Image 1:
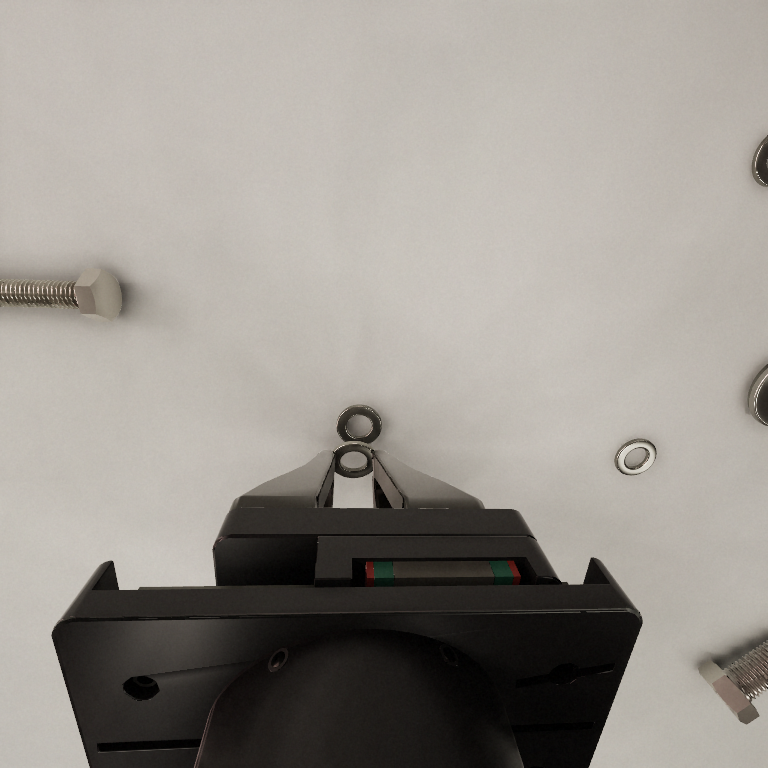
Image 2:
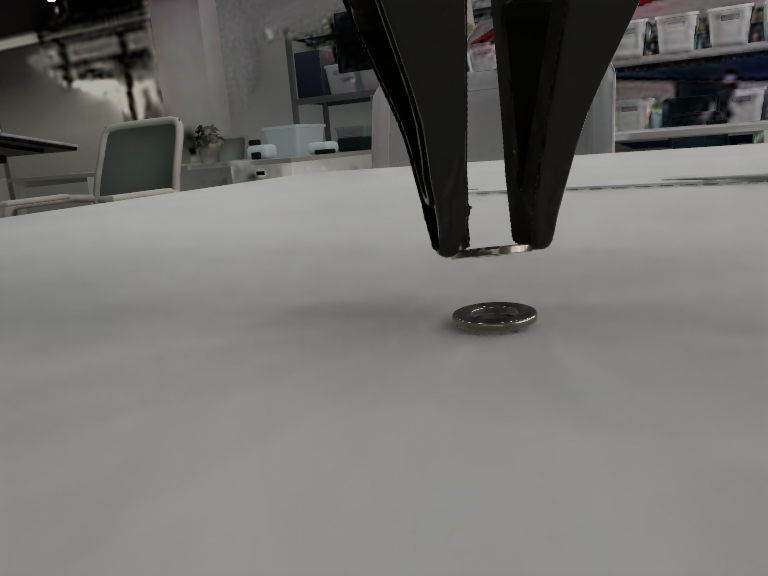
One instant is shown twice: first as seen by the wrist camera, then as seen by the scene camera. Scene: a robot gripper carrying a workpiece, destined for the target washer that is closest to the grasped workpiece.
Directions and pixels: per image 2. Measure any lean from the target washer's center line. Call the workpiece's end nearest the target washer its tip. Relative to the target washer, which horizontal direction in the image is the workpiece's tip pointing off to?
Right
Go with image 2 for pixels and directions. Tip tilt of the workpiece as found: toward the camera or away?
As found, the tip is tilted 11° toward the camera.
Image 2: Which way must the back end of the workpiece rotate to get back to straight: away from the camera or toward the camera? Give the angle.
Toward the camera, 11°
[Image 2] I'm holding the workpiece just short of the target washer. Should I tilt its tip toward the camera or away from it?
Away from the camera.
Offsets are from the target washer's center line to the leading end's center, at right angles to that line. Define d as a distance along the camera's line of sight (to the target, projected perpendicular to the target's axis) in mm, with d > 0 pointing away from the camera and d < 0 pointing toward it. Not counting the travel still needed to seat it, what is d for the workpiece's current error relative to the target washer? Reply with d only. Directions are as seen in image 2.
8.8
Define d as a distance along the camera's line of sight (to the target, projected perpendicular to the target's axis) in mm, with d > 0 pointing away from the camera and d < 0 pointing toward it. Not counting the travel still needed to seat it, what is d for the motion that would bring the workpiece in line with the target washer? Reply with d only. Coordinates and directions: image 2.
-8.8
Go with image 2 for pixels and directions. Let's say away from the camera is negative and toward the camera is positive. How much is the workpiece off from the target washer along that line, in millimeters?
-8.8 mm
